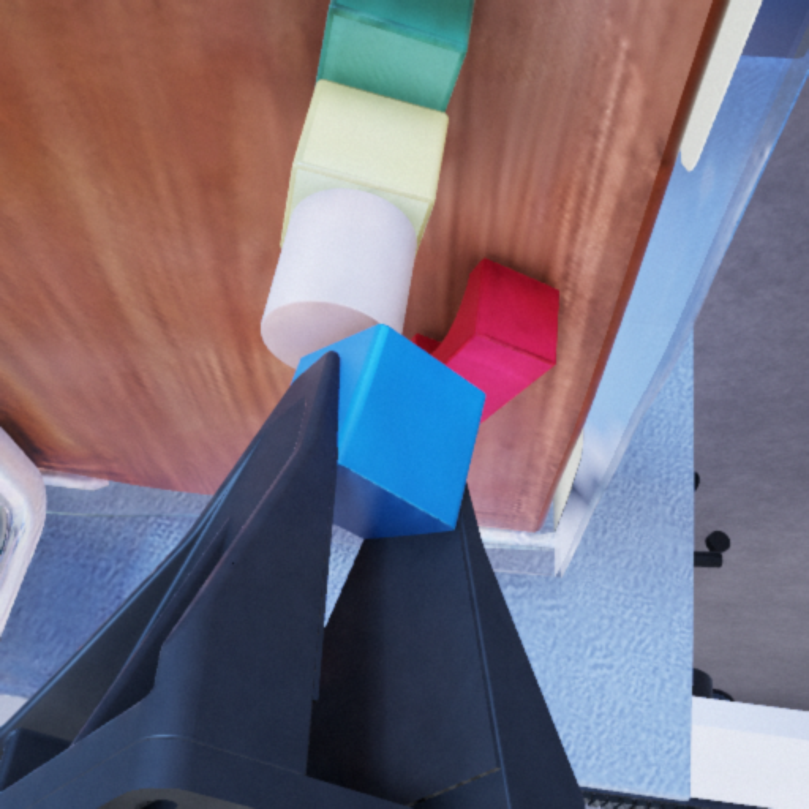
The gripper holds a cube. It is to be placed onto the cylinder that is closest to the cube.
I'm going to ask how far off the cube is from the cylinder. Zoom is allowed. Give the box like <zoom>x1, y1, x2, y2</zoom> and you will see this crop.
<zoom>170, 190, 560, 580</zoom>
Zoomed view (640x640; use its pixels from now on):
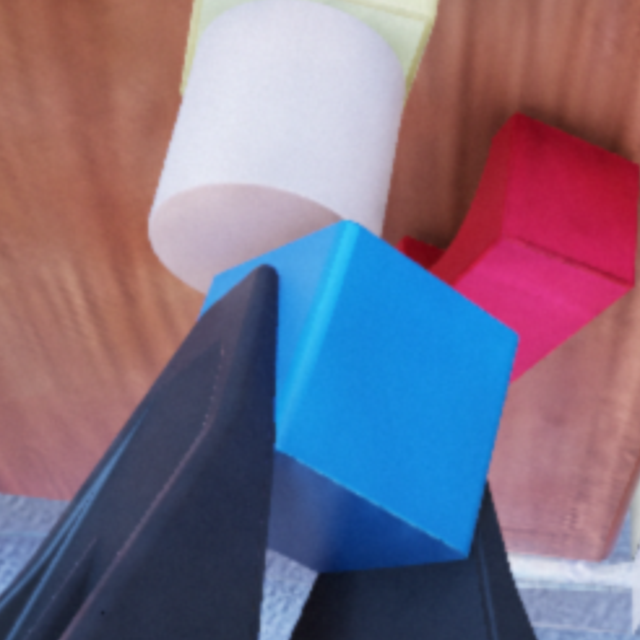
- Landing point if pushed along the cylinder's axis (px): (368, 283)

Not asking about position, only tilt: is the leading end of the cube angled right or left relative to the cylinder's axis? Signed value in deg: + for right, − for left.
6

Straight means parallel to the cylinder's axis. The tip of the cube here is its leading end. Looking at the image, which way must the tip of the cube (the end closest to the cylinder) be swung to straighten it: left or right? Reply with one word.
left
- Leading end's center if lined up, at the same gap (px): (255, 276)

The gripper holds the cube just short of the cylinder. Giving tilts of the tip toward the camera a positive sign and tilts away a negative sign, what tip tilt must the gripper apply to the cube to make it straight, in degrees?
-4°

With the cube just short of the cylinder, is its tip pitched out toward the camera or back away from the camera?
Out toward the camera
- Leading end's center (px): (364, 306)
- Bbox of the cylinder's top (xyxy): [146, 182, 373, 315]
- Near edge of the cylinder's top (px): (269, 185)
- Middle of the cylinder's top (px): (261, 253)
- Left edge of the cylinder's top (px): (146, 230)

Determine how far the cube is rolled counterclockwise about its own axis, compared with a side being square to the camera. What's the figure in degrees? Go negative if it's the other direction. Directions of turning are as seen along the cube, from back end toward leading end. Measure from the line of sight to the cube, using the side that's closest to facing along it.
-32

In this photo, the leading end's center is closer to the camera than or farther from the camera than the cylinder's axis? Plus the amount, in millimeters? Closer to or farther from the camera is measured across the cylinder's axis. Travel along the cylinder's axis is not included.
Farther, 1.8 mm

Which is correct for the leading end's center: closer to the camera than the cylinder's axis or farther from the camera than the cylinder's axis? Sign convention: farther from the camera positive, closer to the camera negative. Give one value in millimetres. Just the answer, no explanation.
1.8
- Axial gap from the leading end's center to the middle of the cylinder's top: 3.4 mm
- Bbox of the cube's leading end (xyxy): [209, 213, 526, 380]
